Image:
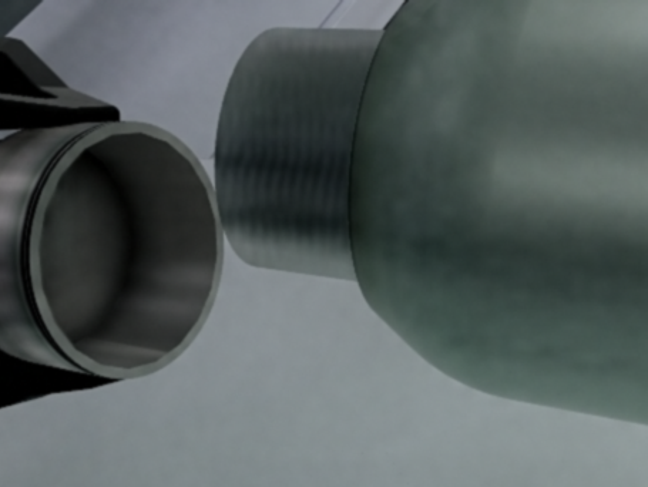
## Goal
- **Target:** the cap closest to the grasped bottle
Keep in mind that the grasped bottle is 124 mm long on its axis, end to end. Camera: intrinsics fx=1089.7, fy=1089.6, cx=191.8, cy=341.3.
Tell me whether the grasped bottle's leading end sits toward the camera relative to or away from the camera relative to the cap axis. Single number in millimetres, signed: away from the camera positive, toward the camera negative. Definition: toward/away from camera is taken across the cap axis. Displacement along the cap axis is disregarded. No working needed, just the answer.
+3.2
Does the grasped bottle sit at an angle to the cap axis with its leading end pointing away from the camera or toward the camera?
Toward
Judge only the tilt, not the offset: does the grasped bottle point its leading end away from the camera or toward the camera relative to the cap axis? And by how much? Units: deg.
Toward, 15.0°
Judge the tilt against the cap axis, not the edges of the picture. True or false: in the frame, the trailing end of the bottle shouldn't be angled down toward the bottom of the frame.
True
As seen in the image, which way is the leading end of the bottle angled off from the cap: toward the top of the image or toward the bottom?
top
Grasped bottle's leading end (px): [273, 150]
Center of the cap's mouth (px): [134, 251]
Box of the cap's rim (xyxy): [39, 132, 216, 367]
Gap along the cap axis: 33.1 mm
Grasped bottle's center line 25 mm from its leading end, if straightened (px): [389, 148]
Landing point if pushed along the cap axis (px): [149, 151]
